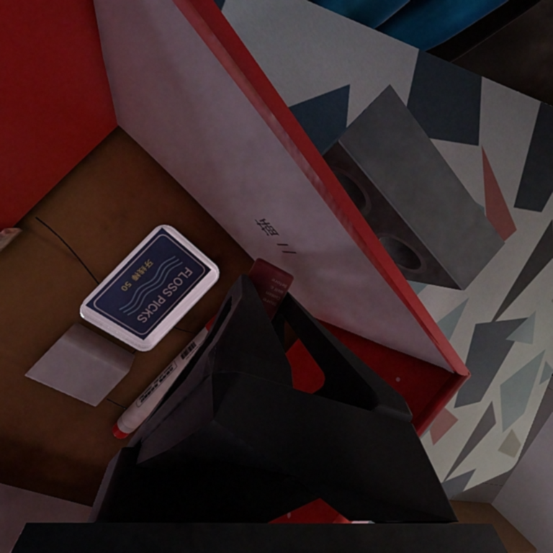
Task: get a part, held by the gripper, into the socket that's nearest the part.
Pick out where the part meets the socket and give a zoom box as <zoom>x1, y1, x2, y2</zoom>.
<zoom>210, 130, 410, 330</zoom>
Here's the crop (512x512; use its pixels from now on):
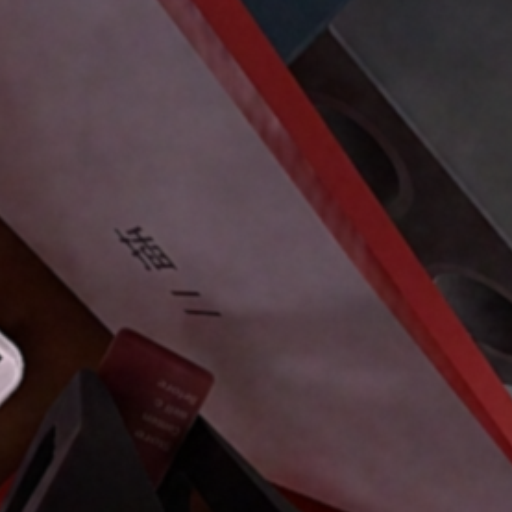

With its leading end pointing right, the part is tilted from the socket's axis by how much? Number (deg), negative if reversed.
-14

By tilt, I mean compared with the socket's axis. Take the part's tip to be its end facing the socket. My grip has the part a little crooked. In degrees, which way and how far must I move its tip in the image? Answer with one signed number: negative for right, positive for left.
-14°

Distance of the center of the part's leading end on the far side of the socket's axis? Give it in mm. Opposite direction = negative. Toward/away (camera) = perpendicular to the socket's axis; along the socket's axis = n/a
0.4

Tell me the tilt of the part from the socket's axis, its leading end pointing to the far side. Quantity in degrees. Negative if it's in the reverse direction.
-5

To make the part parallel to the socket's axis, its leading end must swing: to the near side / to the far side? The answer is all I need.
far side
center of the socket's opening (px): (345, 158)
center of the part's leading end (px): (170, 349)
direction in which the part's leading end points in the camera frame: [0.48, -0.88, -0.05]
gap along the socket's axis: 53.9 mm
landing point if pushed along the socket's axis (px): (345, 158)
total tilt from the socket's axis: 15°
